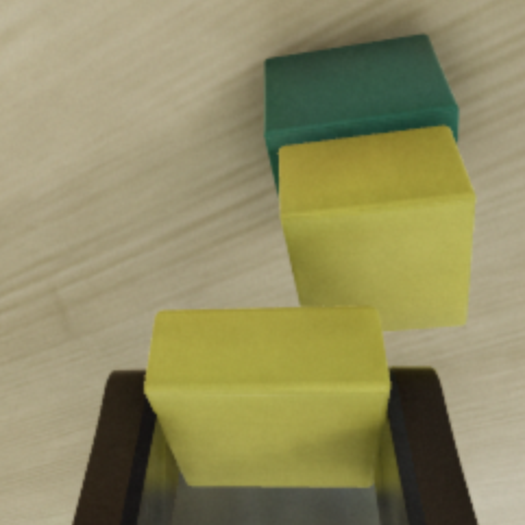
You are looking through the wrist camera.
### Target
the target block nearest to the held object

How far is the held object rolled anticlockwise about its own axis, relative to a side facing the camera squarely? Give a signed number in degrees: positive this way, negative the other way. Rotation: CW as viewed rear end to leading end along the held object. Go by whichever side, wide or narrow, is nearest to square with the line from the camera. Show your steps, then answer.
Across its leading end, its midline runs from [175, 366] to [371, 364]
Square to the camera, that would run from [174, 364] to [371, 366]
So it's rolled about 3° anticlockwise
Final answer: 3
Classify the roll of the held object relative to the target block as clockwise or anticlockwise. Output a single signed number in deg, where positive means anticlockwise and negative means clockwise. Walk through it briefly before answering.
Across its leading end, its midline runs from [175, 366] to [371, 364]
Matched to the target block, that would run from [177, 371] to [371, 359]
So it's rolled about 6° clockwise
Final answer: -6
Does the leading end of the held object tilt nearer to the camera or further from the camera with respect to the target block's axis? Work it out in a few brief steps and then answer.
Leading end at [272, 365]
10 mm back along its center line: [272, 438]
If it were straight, that would be at [272, 437]
The difference has a component of 2.0 px further from the camera
At about 3.58 px/mm, that's 2.0 / 3.58 = 0.6 mm
Its rear end leans asin(0.6 / 10) = 3° that way, so its leading end points nearer to the camera
Final answer: Nearer
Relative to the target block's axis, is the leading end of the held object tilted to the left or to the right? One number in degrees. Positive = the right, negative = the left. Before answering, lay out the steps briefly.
Leading end at [272, 365]
10 mm back along its center line: [272, 438]
If it were straight, that would be at [272, 437]
The difference has a component of 0.6 px to the left
At about 7.65 px/mm, that's 0.6 / 7.65 = 0.1 mm
Its rear end leans asin(0.1 / 10) = 1° that way, so its leading end points to the right
Final answer: 1
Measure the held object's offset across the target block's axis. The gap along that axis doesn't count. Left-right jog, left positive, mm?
-17.5 mm
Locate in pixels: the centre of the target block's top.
[381, 277]
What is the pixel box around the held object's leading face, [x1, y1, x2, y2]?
[154, 301, 379, 413]
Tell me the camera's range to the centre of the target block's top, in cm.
10.0 cm
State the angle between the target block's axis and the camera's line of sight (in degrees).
53
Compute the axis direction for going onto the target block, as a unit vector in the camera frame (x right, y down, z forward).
[0.04, -0.64, 0.77]
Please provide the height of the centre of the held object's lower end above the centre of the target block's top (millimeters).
14.7
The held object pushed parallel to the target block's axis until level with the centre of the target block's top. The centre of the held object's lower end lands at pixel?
[271, 281]
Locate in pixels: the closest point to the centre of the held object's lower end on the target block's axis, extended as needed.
[397, 363]
